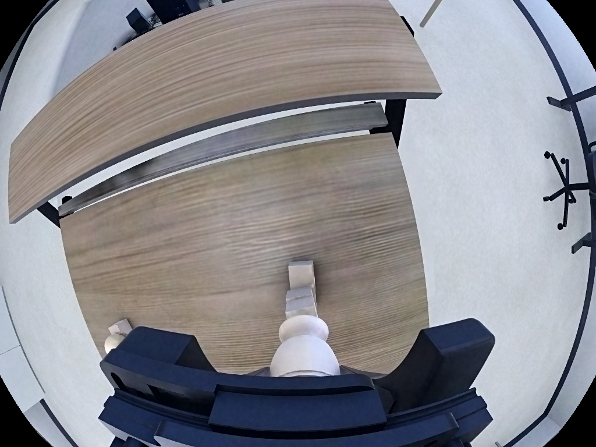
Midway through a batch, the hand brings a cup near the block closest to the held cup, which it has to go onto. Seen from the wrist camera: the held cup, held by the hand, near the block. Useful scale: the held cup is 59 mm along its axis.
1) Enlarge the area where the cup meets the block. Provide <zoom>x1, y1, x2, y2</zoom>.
<zoom>230, 240, 370, 380</zoom>
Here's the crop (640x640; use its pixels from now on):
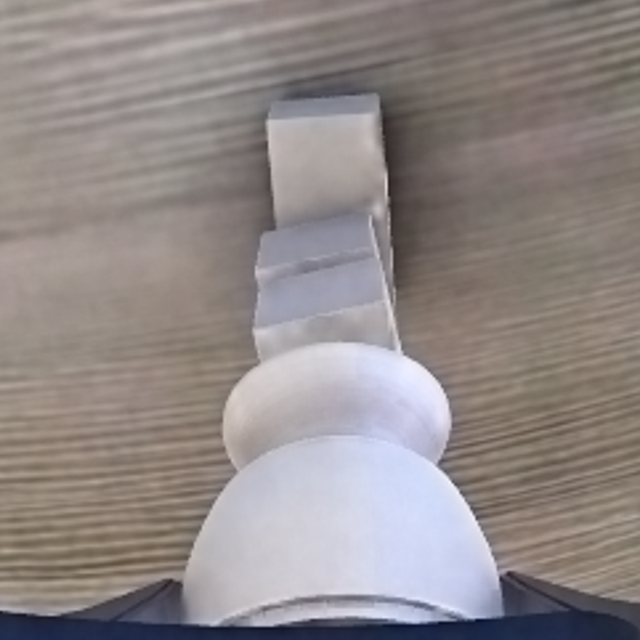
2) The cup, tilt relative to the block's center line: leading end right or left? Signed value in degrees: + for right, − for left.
1
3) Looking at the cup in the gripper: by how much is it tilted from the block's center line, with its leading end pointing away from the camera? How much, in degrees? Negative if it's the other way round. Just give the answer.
-15
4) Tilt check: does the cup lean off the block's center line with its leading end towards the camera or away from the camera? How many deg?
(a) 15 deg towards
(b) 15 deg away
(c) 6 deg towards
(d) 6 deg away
a
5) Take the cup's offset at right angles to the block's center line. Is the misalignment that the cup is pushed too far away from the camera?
No
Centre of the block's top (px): [334, 377]
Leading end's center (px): [336, 424]
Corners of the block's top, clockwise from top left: [249, 332], [385, 301], [415, 419], [284, 448]
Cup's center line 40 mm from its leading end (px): [341, 596]
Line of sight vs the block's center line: 27 deg
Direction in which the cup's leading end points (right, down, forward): [0.00, -0.29, 0.96]
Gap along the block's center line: 34 mm
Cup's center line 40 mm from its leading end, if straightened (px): [342, 549]
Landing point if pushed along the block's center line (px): [332, 347]
